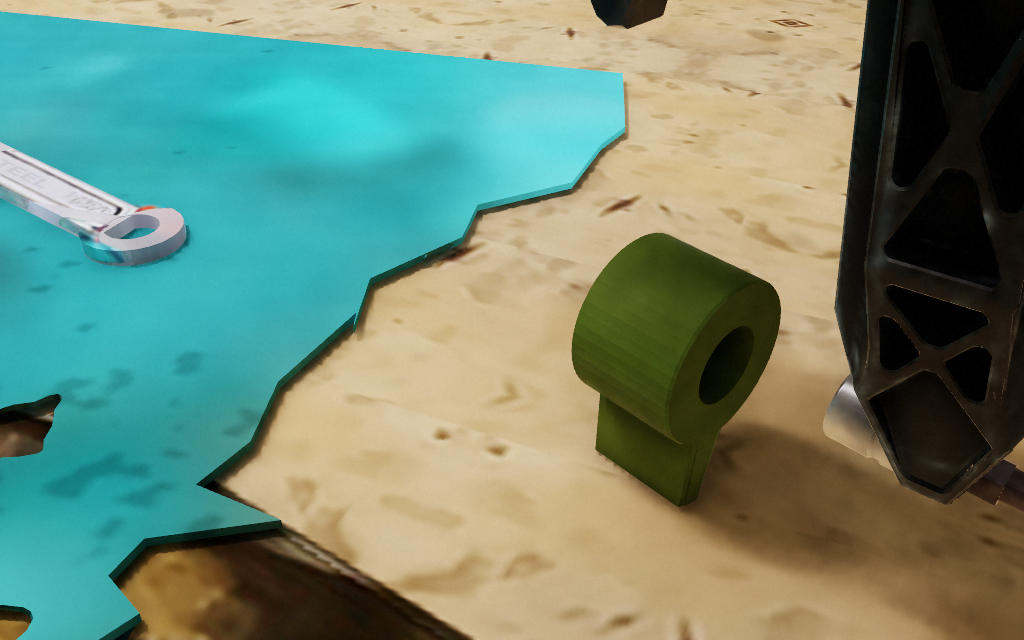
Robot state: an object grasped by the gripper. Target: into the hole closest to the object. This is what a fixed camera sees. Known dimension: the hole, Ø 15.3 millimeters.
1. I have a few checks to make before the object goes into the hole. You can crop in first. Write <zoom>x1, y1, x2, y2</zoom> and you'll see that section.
<zoom>524, 140, 1024, 640</zoom>
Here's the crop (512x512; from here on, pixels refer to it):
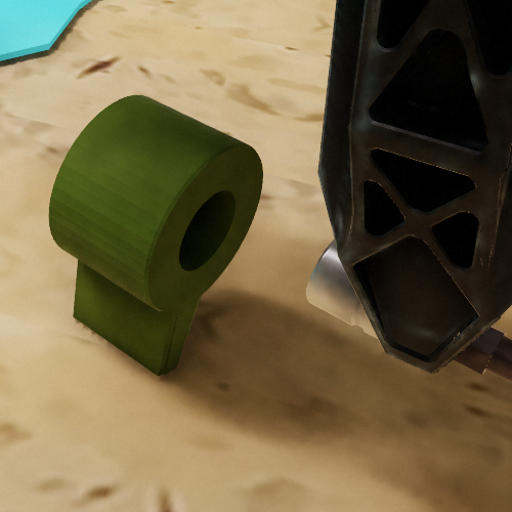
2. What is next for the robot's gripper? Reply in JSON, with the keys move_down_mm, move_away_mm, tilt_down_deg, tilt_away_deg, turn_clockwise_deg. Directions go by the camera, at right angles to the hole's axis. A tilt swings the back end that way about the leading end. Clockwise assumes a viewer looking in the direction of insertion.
{"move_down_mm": 3.9, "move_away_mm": 3.2, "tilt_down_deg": 2, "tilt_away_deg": -4, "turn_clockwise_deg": 0}
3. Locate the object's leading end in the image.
(324, 267)
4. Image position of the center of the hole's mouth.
(207, 231)
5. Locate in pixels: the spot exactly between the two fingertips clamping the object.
(420, 334)
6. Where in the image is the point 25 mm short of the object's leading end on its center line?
(491, 351)
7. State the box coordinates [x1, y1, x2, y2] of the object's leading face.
[304, 232, 344, 300]
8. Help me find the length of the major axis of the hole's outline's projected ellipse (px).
91 px
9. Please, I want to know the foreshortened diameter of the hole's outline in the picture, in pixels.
38 px
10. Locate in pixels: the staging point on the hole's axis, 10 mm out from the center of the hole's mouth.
(258, 259)
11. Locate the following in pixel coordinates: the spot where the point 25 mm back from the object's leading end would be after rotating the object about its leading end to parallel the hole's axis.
(487, 354)
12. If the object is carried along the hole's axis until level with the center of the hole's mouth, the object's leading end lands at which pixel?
(212, 206)
